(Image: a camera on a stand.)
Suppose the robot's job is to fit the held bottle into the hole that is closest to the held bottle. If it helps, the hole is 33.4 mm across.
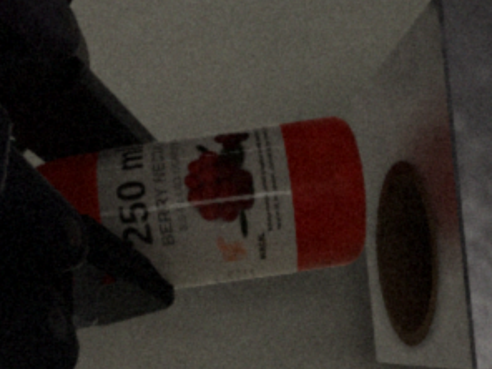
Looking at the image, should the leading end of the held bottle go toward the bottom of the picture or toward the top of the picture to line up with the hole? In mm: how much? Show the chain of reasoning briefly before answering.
Leading end at [354, 189], hole at [403, 254]
Gap along the axis ≈ 8.3 mm
Pushed straight in, it lands at [392, 186]
Its miss has a component of 69.5 px toward the top of the picture
Scale that way ≈ 4.71 px/mm
Offset = 69.5 / 4.71 = 14.8 mm
So: 14.8 mm down
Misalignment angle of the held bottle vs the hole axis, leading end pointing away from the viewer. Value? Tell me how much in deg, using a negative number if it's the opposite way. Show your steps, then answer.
If it were straight, the held bottle would be seen about 75° from end-on
It's seen about 80° from end-on
Its back end leans 80 - 75 = 5° away from the viewer, so its leading end points toward the viewer
So: -5
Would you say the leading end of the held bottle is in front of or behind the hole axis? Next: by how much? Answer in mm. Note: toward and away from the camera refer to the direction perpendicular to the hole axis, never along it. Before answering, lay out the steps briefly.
Leading end at [354, 189], hole at [403, 254]
Gap along the axis ≈ 8.3 mm
Pushed straight in, it lands at [392, 186]
Its miss has a component of 7.6 px away from the viewer
Scale that way ≈ 1.51 px/mm
Offset = 7.6 / 1.51 = 5.0 mm
So: 5.0 mm behind
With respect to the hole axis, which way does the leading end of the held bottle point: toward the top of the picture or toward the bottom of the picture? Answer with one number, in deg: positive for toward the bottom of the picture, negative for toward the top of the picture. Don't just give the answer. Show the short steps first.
Leading end at [354, 189]
50 mm back along its center line: [127, 222]
If it were straight, that would be at [123, 210]
The difference has a component of 11.6 px toward the bottom of the picture
At about 4.67 px/mm, that's 11.6 / 4.67 = 2.5 mm
Its back end leans asin(2.5 / 50) = 3° that way, so its leading end points toward the top of the picture
So: -3
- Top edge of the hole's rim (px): [399, 174]
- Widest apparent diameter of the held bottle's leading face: 141 px
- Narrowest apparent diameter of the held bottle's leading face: 24 px
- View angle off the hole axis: 72°
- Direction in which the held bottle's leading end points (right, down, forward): [0.99, -0.13, -0.07]
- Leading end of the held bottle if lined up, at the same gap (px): [365, 258]
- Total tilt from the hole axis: 6°
